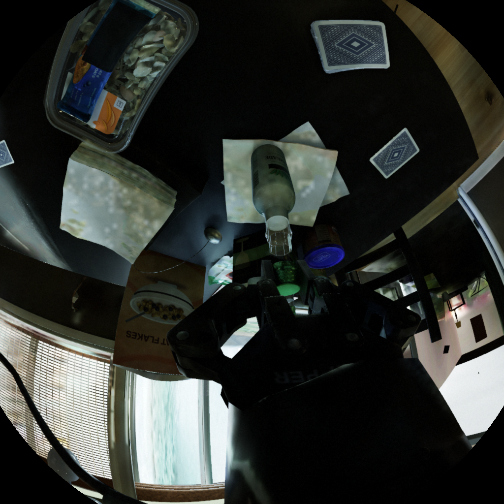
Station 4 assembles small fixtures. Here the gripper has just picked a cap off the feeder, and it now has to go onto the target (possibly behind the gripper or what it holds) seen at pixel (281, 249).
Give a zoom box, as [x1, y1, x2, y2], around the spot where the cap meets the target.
[240, 220, 340, 320]
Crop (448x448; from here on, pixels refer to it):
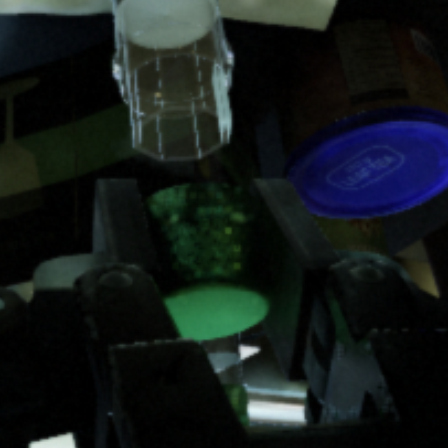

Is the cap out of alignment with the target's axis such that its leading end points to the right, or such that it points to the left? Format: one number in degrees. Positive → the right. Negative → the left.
-2

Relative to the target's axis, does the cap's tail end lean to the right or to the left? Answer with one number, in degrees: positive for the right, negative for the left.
2

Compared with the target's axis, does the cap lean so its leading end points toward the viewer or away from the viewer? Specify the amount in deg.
away, 2 deg

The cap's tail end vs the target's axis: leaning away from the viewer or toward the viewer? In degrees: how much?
toward, 2 deg

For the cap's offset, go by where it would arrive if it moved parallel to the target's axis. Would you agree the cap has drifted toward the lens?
Yes

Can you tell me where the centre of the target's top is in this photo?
(183, 134)

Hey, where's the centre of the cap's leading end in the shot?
(193, 218)

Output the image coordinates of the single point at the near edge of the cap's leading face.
(189, 182)

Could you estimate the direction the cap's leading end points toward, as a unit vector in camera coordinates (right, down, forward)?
[-0.04, -0.81, 0.58]

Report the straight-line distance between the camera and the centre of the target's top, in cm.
18.2 cm

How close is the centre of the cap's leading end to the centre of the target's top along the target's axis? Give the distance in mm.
21 mm

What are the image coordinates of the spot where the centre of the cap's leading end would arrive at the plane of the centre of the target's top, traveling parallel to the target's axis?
(182, 125)

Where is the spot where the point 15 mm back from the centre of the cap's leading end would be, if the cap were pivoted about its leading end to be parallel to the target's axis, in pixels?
(201, 292)
